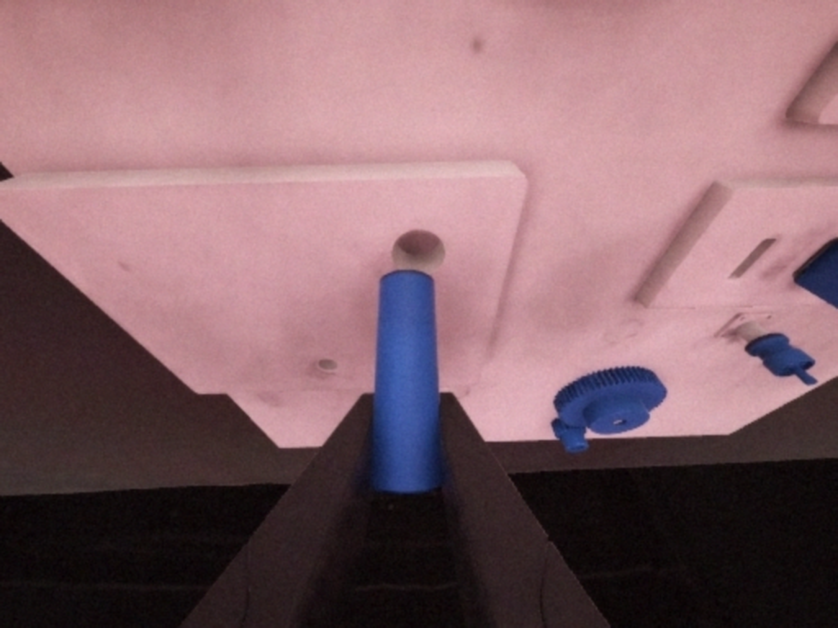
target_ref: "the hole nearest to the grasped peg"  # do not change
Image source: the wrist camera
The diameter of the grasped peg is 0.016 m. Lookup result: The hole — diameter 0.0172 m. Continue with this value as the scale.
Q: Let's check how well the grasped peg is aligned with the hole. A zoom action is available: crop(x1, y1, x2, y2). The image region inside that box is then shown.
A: crop(240, 220, 560, 540)
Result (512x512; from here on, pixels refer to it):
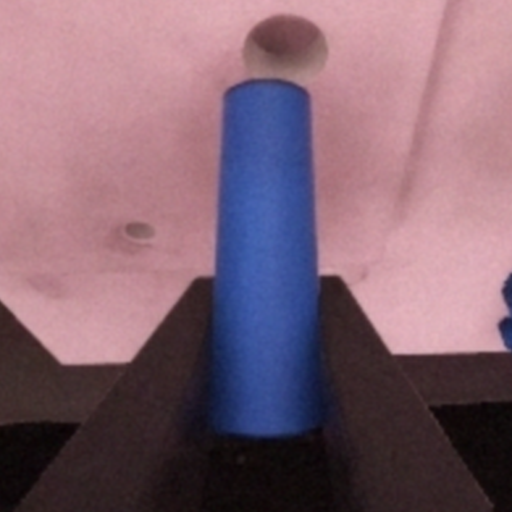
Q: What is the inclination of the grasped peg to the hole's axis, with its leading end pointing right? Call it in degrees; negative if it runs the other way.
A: 0.1
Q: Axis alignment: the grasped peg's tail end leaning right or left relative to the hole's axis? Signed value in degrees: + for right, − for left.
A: -0.1
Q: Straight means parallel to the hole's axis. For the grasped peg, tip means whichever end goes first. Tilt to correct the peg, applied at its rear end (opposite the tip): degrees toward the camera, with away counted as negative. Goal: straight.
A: 24.8°
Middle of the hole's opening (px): (285, 54)
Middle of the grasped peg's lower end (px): (266, 99)
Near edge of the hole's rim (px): (285, 14)
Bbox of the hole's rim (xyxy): [243, 15, 327, 89]
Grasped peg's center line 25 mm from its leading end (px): (266, 240)
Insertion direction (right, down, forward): [-0.02, -0.69, 0.72]
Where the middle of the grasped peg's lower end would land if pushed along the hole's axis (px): (267, 54)
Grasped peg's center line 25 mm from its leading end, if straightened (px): (265, 210)
